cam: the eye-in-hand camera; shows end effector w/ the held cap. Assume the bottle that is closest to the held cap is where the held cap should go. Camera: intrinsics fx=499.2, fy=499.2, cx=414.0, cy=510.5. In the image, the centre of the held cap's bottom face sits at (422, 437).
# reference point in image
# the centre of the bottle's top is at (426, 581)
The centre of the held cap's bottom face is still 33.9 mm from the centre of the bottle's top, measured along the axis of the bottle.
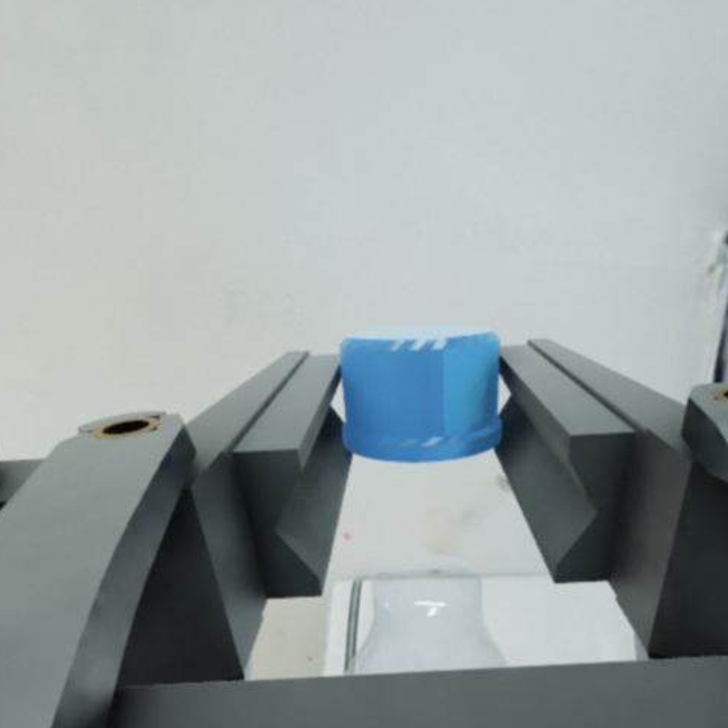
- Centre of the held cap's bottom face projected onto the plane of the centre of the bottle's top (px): (426, 575)

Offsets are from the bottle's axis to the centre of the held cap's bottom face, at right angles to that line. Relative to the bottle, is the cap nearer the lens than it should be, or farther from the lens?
Farther

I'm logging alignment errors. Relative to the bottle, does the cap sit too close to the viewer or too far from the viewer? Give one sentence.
It sits too far from the viewer.

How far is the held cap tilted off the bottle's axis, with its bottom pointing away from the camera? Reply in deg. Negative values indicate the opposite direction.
0
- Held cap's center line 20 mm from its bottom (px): (418, 336)
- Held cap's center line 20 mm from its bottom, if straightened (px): (419, 336)
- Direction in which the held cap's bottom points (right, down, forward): [0.04, 0.91, 0.41]
